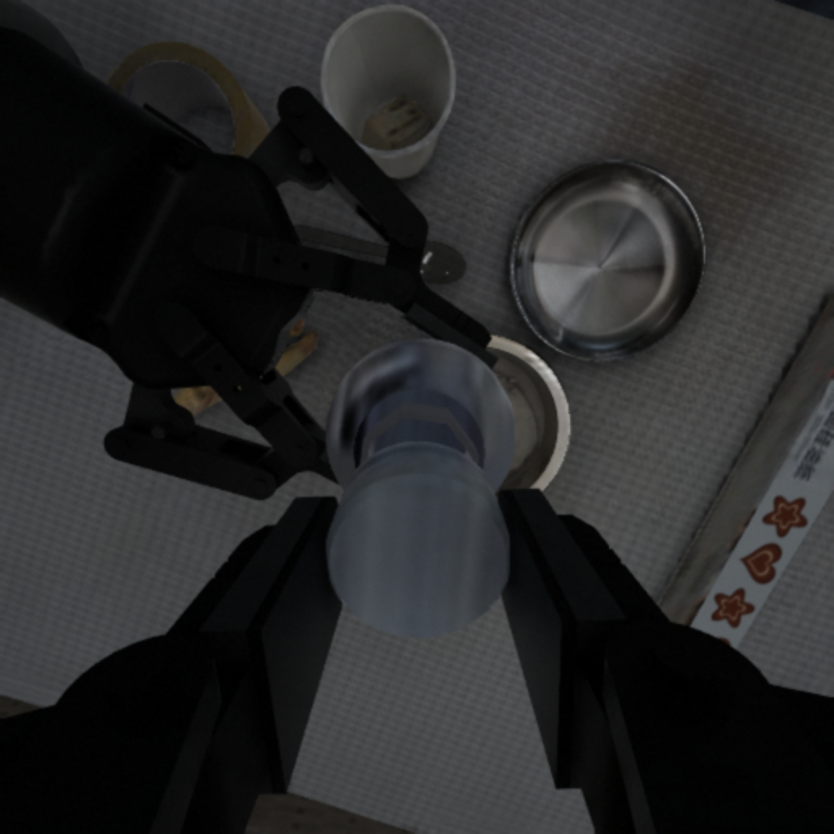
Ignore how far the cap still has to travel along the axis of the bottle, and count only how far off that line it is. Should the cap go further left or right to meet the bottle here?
left
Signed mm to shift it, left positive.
1 mm
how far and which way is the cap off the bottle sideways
1 mm right
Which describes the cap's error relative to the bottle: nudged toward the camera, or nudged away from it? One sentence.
It's nudged away from the camera.
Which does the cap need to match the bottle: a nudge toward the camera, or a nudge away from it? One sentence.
It needs a nudge toward the camera.
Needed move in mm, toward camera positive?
8 mm
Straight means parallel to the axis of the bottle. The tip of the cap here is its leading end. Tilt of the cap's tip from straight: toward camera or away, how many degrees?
Toward, 7°
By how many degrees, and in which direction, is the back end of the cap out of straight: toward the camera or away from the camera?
7°, away from the camera
